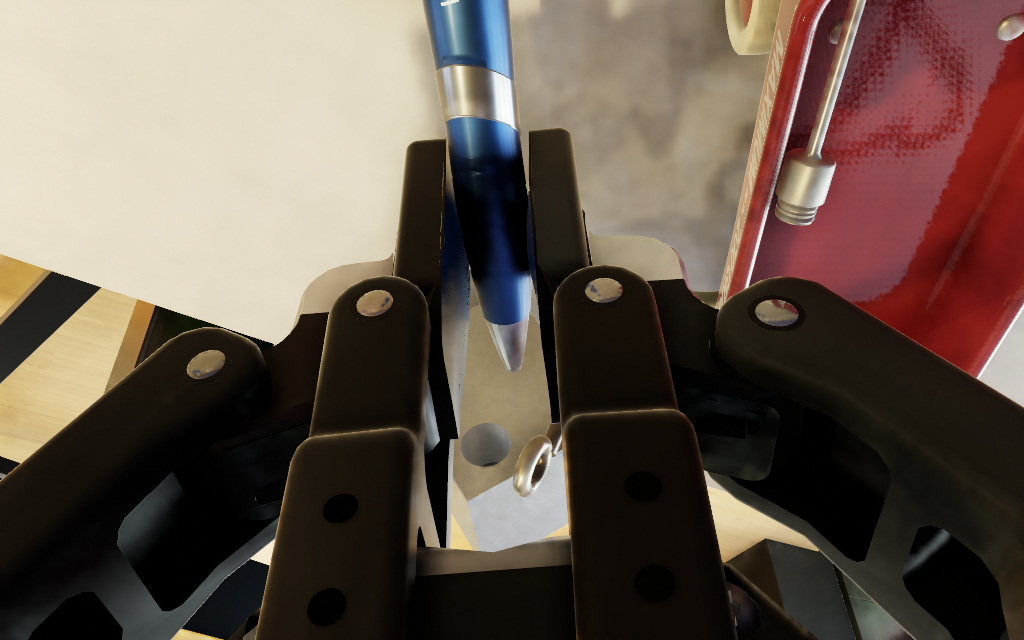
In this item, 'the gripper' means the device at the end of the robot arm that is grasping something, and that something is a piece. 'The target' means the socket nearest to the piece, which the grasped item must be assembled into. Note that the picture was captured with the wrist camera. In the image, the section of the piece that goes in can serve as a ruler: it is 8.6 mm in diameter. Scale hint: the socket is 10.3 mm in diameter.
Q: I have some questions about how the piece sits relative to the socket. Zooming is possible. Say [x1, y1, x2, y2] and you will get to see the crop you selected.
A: [290, 130, 630, 470]
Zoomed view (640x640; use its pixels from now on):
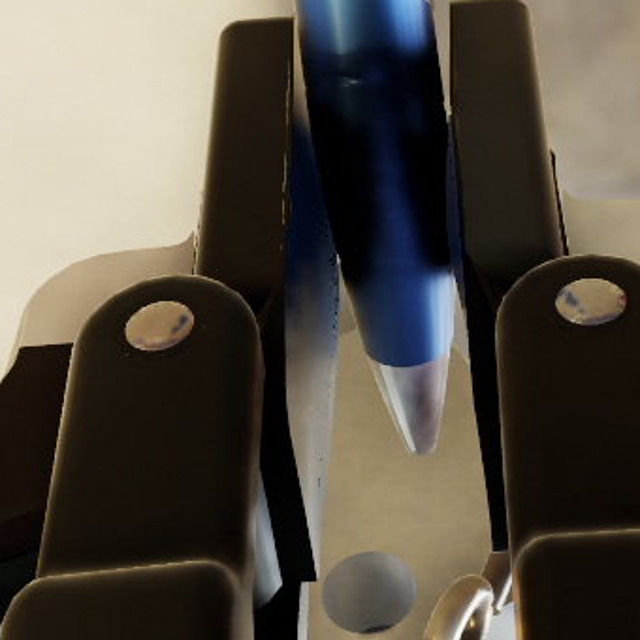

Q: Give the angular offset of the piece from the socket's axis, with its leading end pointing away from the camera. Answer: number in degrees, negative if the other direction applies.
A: -5.6

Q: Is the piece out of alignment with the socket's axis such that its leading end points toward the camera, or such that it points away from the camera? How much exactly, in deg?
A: Toward, 5.6 degrees

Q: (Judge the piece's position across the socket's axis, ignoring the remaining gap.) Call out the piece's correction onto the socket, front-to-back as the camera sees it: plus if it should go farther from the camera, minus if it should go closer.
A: -2.4 mm

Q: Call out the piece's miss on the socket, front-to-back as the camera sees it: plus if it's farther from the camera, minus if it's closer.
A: +2.4 mm
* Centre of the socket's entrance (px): (368, 591)
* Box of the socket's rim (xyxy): [321, 551, 416, 634]
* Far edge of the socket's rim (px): (362, 552)
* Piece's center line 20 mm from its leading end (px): (401, 295)
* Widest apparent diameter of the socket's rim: 96 px
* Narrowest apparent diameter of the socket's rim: 81 px
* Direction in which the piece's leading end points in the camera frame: [0.09, 0.72, 0.69]
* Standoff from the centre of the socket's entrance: 20.1 mm
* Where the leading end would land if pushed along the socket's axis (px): (437, 560)
